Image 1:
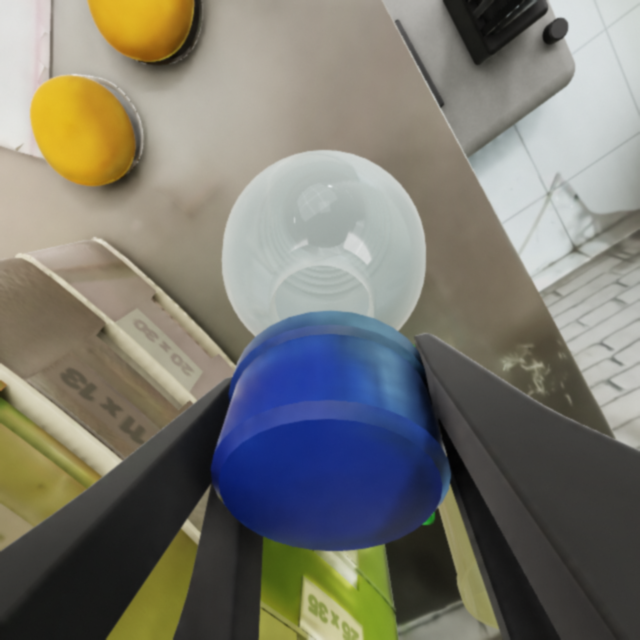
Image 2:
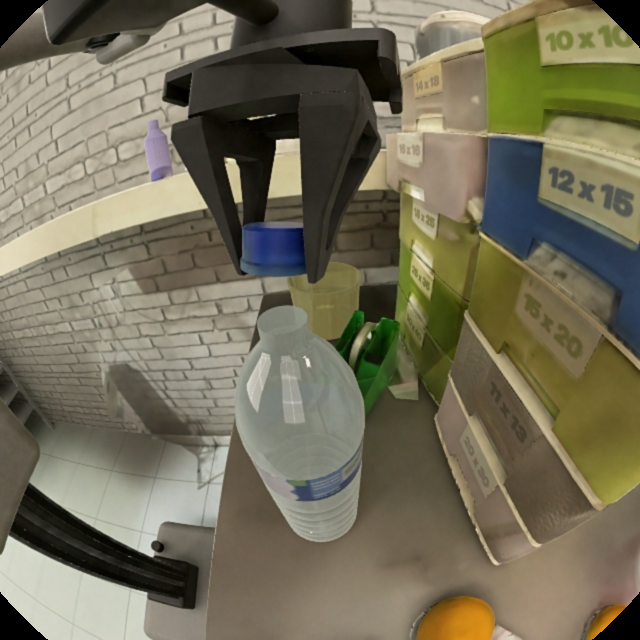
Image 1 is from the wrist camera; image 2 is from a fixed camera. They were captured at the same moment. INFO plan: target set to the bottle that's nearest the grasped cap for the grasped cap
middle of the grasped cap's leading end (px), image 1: [330, 393]
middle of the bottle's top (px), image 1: [321, 317]
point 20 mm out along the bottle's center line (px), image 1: [320, 352]
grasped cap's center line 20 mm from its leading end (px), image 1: [329, 495]
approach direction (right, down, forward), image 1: [0.02, -0.35, 0.94]
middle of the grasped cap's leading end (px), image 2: [277, 266]
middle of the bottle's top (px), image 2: [281, 318]
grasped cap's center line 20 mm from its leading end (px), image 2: [278, 224]
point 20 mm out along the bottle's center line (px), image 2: [275, 283]
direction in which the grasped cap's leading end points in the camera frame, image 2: [-0.06, 0.91, 0.41]
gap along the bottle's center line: 26 mm
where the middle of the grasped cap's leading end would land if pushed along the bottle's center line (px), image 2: [285, 313]
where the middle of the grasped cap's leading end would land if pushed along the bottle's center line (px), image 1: [329, 336]
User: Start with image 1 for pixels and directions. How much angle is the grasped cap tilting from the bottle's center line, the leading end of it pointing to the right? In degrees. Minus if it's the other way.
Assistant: +0.9
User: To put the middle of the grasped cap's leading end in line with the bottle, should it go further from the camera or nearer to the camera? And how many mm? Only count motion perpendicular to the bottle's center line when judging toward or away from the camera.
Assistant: nearer, 5 mm
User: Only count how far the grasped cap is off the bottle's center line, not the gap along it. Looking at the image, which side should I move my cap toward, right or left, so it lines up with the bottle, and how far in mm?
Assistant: Left, 2 mm
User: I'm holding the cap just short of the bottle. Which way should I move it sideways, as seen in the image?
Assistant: Left.
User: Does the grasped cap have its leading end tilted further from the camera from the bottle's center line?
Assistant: no
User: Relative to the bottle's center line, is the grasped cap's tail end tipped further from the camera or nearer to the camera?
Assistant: further
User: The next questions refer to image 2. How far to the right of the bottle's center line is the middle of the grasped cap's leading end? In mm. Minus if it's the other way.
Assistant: +2
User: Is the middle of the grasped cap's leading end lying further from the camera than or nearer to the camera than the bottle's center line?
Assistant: further
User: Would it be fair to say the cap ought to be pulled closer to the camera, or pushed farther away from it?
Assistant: pulled
